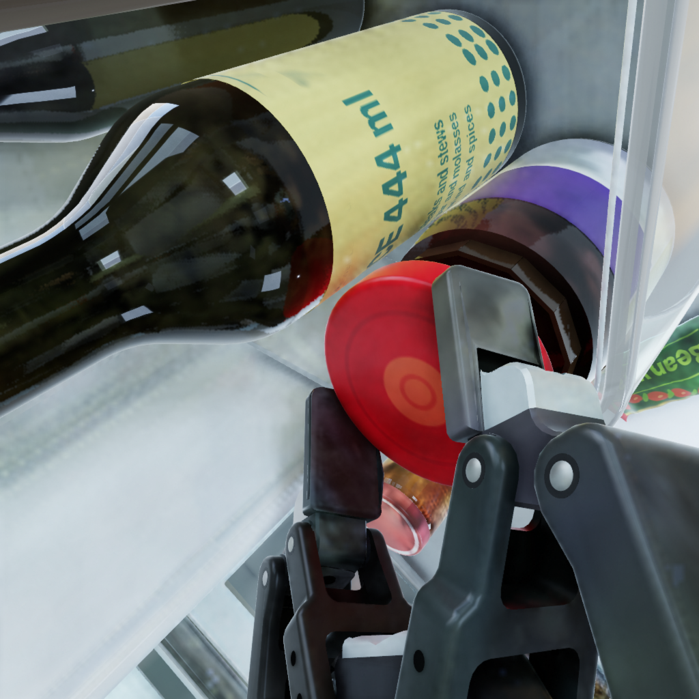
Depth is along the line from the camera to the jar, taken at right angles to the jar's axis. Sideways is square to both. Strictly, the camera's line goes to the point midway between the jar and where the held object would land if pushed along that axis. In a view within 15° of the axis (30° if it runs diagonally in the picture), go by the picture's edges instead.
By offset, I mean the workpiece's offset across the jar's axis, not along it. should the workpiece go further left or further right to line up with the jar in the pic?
further right
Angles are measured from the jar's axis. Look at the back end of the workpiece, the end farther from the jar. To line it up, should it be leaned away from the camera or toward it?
Away
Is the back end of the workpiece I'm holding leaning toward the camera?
Yes.
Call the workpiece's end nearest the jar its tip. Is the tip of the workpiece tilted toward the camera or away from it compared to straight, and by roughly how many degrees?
Away from the camera, 4°
